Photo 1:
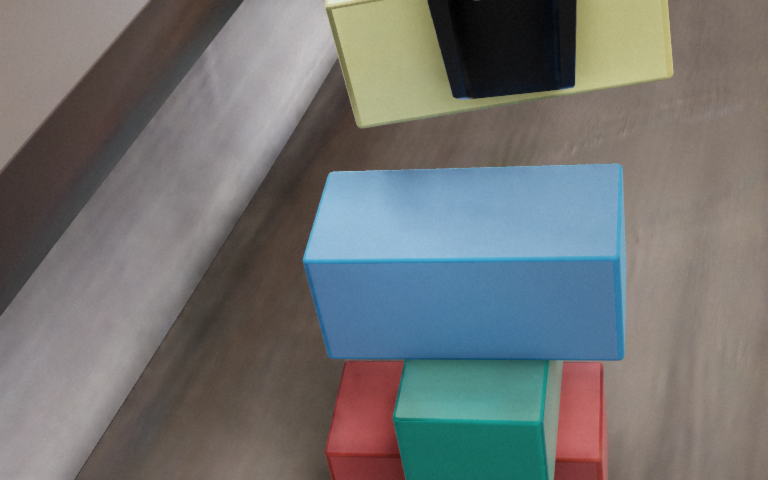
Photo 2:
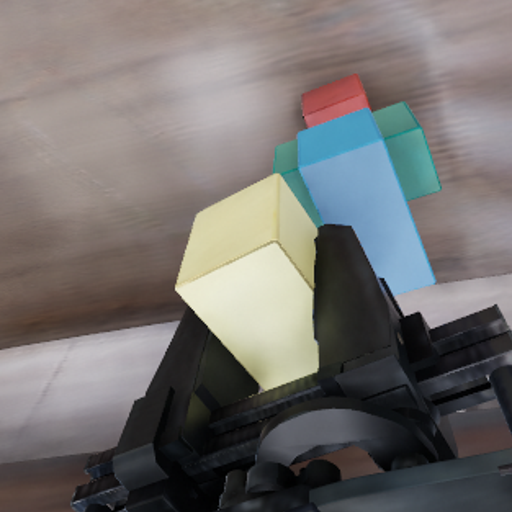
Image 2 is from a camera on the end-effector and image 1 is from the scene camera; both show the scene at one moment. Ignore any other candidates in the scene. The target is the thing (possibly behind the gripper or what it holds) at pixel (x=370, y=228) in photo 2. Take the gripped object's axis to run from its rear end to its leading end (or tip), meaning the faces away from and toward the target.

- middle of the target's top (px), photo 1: [464, 210]
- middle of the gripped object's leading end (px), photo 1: [508, 66]
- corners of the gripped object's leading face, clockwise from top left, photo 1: [361, 53], [652, 4], [674, 80], [356, 131]
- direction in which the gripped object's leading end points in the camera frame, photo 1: [0.20, 0.74, 0.64]
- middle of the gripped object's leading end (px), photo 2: [289, 265]
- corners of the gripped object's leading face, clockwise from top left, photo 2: [194, 212], [278, 170], [376, 313], [299, 344]
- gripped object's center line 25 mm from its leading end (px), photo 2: [291, 336]
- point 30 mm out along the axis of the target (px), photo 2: [387, 295]
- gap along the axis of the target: 16.2 mm
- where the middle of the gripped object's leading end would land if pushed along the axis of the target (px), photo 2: [290, 232]
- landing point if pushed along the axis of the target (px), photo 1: [515, 131]

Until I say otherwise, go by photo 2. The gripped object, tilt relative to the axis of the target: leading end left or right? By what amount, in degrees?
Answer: left, 1°

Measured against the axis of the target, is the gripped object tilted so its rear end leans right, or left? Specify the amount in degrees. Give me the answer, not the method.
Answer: right, 1°

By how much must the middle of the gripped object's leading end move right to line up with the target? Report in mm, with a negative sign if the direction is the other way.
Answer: +26.7

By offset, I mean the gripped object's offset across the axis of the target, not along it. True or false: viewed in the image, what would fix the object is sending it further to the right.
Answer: True

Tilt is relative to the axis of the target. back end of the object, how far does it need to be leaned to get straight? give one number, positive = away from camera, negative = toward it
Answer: -3°

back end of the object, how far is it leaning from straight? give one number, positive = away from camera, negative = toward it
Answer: +3°

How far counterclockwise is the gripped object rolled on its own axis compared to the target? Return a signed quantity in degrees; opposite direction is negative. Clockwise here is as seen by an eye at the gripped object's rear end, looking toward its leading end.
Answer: +8
